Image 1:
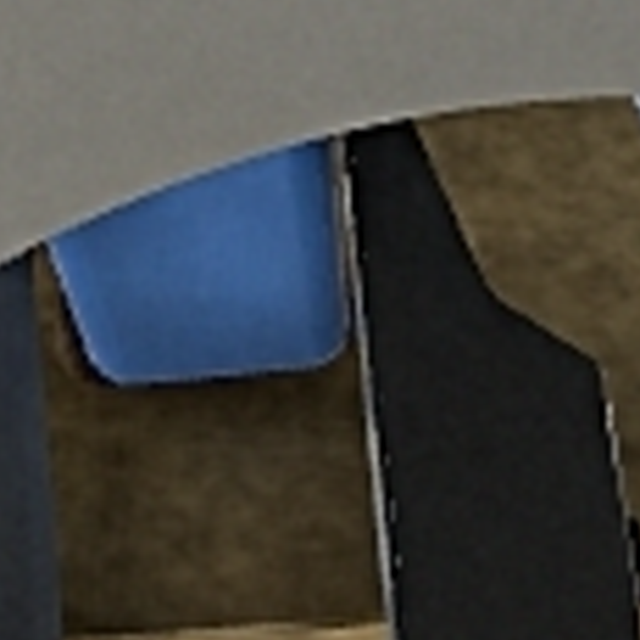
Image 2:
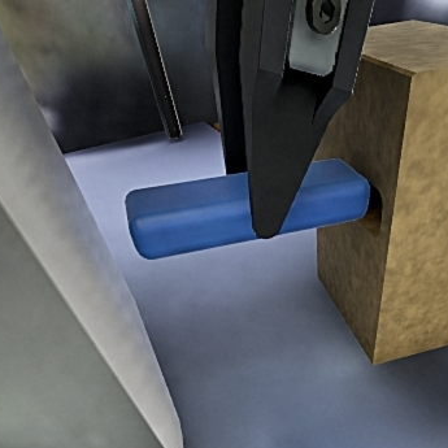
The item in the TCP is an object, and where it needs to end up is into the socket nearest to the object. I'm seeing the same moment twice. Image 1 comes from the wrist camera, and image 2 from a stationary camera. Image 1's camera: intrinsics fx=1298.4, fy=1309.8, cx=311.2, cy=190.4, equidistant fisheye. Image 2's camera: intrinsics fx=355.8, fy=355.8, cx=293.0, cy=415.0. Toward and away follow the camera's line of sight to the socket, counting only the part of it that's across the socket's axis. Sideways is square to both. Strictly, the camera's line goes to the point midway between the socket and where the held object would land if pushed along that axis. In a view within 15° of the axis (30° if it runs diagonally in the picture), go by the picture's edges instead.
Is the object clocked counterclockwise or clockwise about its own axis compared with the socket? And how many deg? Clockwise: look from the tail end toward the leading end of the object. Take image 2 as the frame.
Clockwise, 1°
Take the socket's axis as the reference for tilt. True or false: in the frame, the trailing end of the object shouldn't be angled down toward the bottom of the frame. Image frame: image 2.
False
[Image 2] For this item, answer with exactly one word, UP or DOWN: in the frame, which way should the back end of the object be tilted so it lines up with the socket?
DOWN
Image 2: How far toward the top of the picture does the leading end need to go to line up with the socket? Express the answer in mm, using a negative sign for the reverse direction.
-4.7
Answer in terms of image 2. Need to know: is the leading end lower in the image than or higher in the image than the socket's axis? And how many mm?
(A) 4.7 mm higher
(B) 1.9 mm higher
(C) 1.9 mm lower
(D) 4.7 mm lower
A
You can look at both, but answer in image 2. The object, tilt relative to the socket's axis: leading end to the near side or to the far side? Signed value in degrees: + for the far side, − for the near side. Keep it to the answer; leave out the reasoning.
5
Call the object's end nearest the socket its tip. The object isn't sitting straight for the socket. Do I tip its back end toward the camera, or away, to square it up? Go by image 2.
Away
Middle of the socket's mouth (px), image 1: [191, 320]
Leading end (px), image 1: [224, 340]
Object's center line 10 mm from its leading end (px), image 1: [208, 270]
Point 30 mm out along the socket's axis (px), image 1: [160, 66]
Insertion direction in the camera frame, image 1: [0.01, 0.71, 0.70]
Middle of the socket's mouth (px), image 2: [364, 203]
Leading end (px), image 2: [356, 186]
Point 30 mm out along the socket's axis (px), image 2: [271, 223]
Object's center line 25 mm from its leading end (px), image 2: [280, 200]
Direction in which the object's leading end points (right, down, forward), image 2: [0.94, -0.29, 0.20]
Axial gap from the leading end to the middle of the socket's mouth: 1.6 mm
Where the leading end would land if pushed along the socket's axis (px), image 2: [361, 185]
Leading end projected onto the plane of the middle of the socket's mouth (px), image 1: [225, 350]
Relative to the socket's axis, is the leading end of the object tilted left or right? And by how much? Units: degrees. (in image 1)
Right, 4°
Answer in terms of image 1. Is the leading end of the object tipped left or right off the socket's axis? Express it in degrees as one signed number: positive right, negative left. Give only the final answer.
4
